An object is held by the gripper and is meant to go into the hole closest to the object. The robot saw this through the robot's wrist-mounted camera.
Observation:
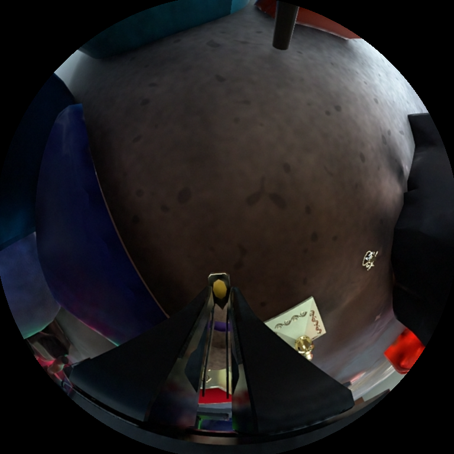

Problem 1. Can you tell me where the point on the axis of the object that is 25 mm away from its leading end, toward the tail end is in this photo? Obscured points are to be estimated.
(218, 272)
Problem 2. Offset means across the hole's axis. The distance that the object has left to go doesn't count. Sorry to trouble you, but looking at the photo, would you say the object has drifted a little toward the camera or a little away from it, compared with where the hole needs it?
toward
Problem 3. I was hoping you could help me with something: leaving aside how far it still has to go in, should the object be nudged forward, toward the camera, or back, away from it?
back
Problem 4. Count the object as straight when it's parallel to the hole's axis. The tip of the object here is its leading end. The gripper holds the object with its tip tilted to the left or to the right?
The tip is tilted to the right.
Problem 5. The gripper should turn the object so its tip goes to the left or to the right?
So the tip goes to the left.
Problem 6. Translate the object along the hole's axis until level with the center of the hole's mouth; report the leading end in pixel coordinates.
(216, 333)
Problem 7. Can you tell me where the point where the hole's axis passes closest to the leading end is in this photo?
(227, 302)
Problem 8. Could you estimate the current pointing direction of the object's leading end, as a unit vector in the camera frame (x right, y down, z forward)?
[0.09, 0.99, 0.08]
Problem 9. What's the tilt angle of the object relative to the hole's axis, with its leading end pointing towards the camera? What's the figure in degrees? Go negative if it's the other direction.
5
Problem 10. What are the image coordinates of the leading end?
(222, 309)
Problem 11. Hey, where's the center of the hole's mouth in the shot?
(220, 326)
